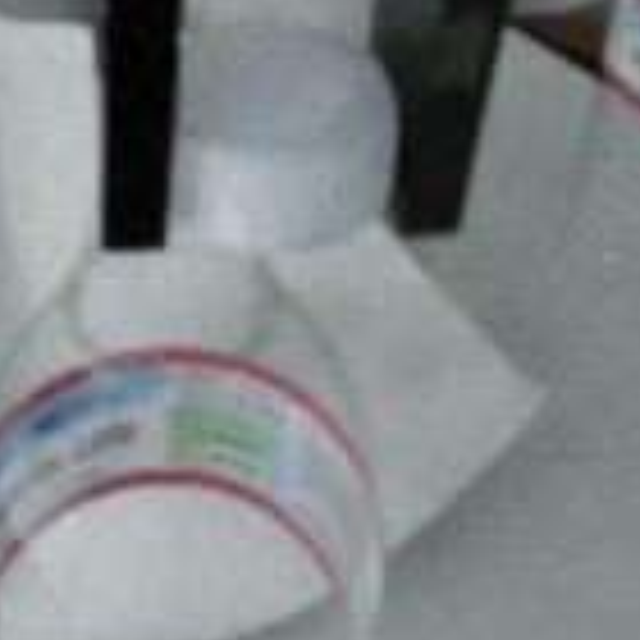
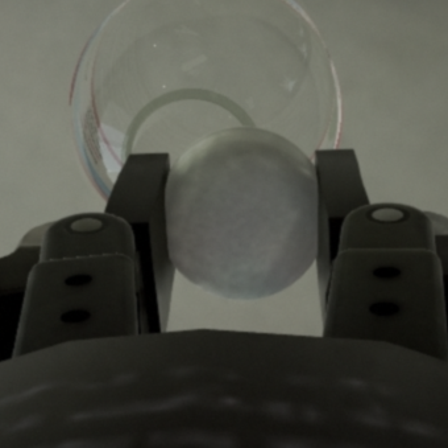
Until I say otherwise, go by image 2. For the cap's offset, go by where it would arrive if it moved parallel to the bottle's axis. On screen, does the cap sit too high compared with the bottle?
No

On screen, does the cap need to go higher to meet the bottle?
Yes

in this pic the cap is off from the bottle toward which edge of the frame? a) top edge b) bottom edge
b

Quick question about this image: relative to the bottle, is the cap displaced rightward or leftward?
It's displaced rightward.

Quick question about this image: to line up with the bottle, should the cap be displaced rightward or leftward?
It should be displaced leftward.
